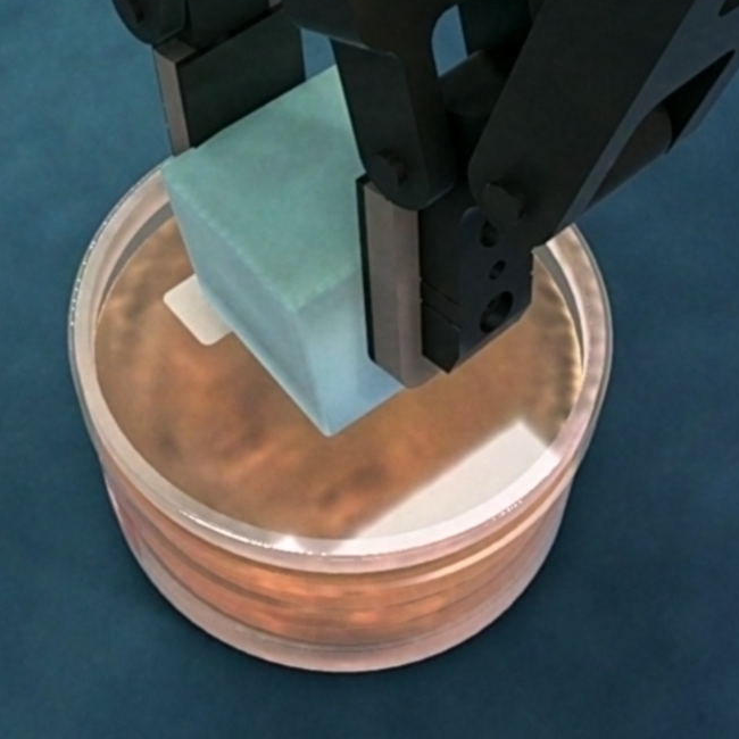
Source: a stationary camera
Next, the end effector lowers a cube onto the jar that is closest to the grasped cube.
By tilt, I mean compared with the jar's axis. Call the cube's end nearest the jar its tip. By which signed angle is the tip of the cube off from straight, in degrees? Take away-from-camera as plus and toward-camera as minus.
-5°
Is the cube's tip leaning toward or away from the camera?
It's leaning toward the camera.
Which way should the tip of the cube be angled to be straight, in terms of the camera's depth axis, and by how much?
Away from the camera, 5°
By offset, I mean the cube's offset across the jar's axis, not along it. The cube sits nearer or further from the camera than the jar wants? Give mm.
Nearer, 5 mm.
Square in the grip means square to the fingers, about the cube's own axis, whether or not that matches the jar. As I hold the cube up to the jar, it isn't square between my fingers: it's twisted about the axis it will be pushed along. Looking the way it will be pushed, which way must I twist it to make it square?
Counterclockwise
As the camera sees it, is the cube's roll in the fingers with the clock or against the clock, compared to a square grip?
with the clock
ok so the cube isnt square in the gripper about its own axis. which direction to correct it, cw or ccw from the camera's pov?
ccw
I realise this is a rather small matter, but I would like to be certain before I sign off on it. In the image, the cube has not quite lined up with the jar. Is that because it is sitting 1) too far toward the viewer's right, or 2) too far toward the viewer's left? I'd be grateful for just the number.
1
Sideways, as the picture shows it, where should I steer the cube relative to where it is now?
Further left
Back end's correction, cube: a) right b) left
a
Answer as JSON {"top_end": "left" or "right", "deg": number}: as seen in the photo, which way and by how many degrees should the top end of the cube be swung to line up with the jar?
{"top_end": "right", "deg": 9}
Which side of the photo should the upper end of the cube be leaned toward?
The right.
